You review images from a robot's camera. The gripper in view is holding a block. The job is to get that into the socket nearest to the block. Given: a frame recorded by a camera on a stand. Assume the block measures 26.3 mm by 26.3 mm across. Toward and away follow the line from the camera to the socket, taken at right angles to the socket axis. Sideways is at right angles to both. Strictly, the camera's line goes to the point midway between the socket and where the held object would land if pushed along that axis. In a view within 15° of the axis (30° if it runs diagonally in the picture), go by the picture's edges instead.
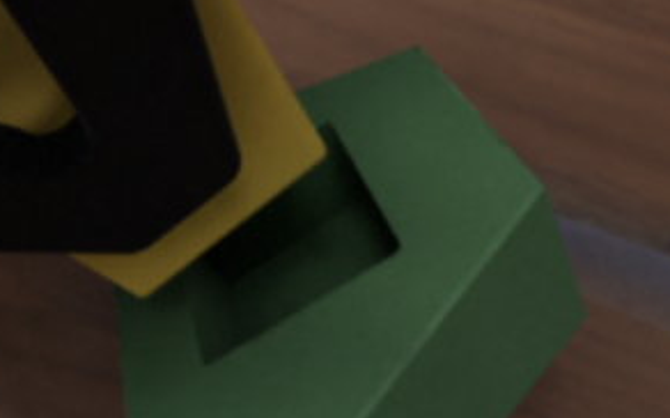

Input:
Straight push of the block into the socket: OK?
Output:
Not yet. Swing the block's back end 13° away from the camera, pivoting on its leading end. Roll it 6° clockwise, as seen from its back end. Move the block 0.6 mm right and 4.1 mm toward the camera. Then slide it straight in.
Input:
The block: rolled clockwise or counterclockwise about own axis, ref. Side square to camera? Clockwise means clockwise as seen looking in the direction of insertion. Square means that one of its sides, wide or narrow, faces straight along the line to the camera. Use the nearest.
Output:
clockwise
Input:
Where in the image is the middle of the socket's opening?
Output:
(268, 239)
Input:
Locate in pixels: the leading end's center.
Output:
(190, 161)
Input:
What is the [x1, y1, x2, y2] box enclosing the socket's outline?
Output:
[174, 119, 402, 368]
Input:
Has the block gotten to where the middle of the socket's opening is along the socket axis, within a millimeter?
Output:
no
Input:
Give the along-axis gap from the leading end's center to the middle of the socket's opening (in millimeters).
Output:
14.2
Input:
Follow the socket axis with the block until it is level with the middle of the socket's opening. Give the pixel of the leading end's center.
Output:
(252, 228)
